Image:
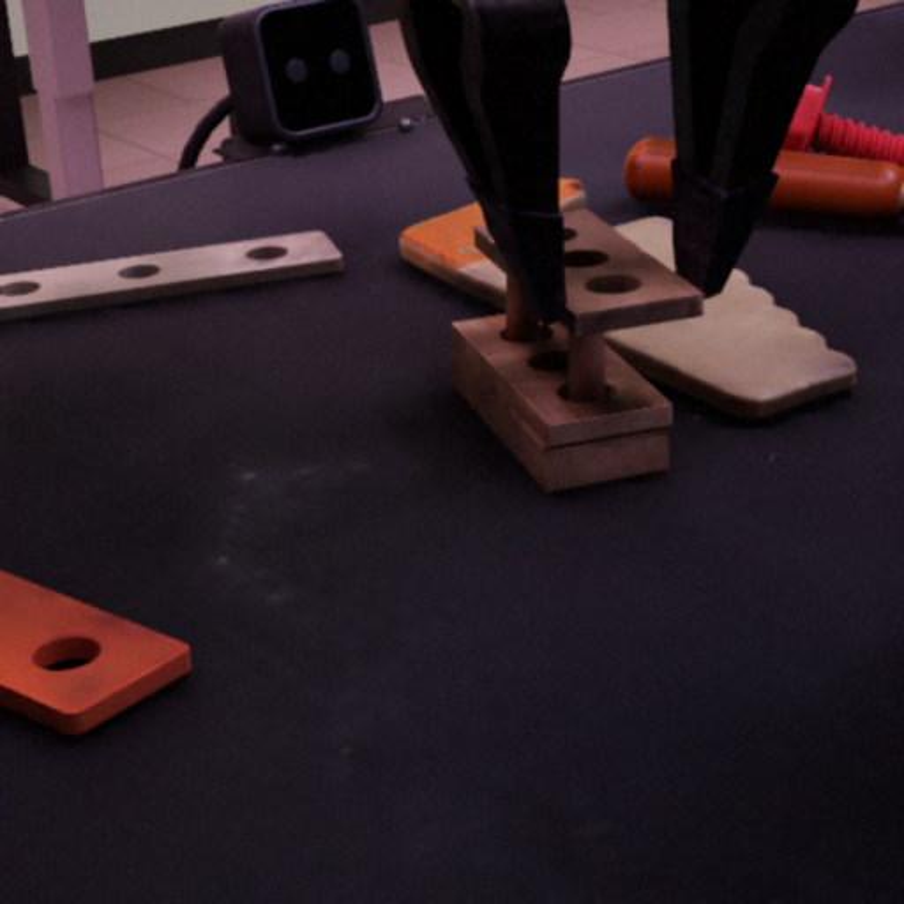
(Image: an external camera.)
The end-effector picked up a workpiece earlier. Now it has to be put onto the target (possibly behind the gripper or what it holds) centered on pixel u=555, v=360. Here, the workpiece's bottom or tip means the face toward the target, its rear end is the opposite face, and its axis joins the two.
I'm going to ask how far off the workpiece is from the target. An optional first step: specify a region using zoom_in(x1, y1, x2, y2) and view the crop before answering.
zoom_in(370, 90, 840, 560)
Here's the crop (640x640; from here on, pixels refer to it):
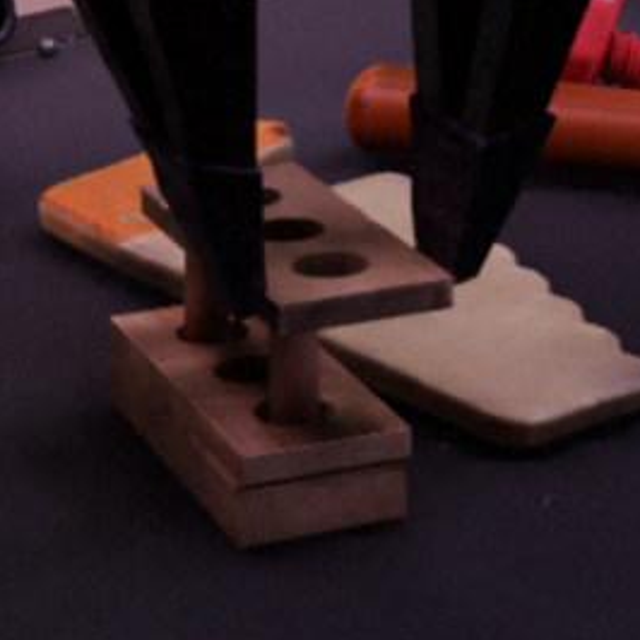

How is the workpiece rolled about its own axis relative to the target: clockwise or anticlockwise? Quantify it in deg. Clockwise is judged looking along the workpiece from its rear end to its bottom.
1° clockwise

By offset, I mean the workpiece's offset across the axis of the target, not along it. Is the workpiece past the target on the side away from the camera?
No

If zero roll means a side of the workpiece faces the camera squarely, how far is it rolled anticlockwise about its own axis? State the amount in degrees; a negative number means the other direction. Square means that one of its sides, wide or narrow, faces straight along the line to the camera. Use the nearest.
20

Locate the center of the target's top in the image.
[251, 368]

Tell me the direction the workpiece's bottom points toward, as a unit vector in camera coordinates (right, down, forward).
[0.06, 0.92, 0.39]

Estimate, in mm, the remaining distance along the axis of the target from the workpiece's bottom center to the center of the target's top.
21.7 mm

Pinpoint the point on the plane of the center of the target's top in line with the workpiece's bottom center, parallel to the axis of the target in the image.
[291, 380]

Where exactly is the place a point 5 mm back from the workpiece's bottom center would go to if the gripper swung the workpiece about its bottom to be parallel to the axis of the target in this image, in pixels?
[287, 229]

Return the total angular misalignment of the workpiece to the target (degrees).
1
